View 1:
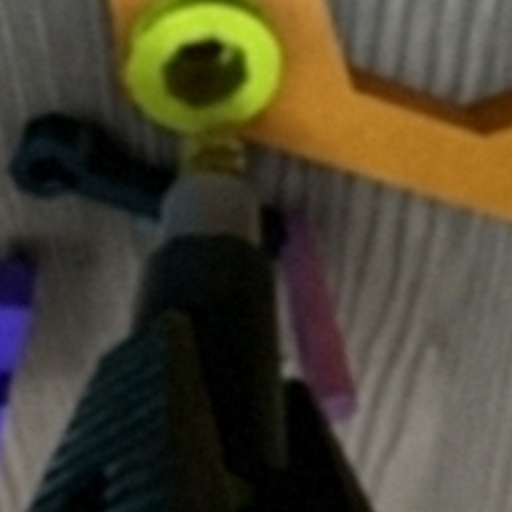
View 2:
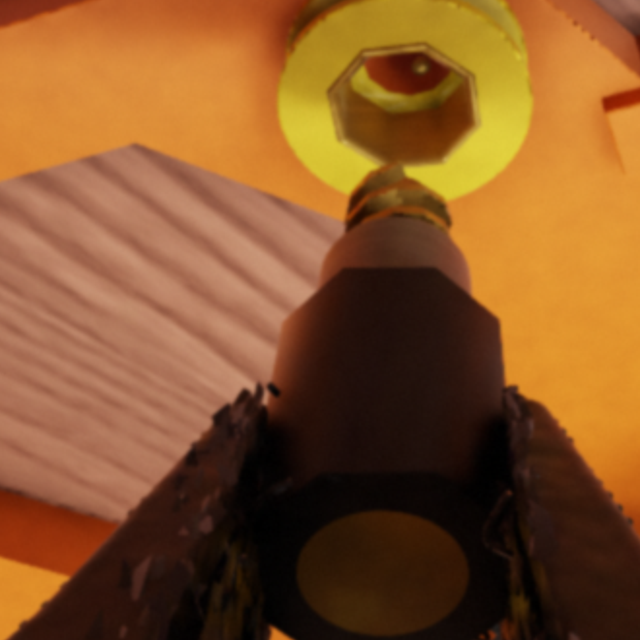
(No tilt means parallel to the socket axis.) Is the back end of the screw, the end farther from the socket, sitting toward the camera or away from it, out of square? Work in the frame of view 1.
Away from it
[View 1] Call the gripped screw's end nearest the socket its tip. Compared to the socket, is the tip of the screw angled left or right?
Right.
